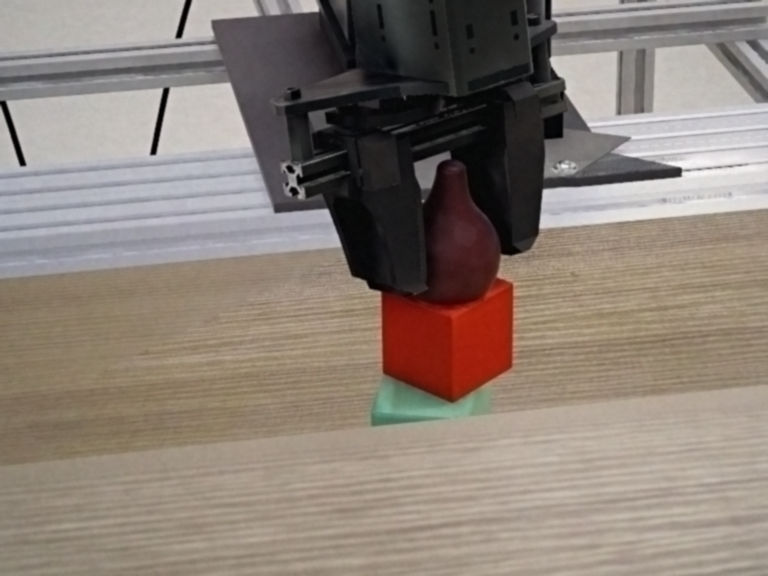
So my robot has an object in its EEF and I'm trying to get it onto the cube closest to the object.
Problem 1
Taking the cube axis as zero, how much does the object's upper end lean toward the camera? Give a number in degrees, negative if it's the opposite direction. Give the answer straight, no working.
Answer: 4
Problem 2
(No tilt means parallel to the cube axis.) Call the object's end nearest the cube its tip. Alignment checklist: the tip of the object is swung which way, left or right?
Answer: left
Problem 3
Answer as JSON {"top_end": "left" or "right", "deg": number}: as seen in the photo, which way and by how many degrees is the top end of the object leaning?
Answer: {"top_end": "right", "deg": 3}
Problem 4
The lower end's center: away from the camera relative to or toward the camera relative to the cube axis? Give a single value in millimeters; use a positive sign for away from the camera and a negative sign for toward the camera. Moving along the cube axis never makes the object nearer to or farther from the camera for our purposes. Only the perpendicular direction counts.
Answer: -0.3
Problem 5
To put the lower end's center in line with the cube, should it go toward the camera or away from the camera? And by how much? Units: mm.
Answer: 0.3 mm away
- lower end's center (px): (444, 281)
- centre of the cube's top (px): (446, 285)
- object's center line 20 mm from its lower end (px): (448, 222)
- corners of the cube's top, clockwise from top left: (377, 289), (440, 256), (514, 282), (453, 317)
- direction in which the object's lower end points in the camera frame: [-0.04, 0.86, 0.50]
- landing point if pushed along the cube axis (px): (444, 286)
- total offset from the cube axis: 0.6 mm
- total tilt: 5°
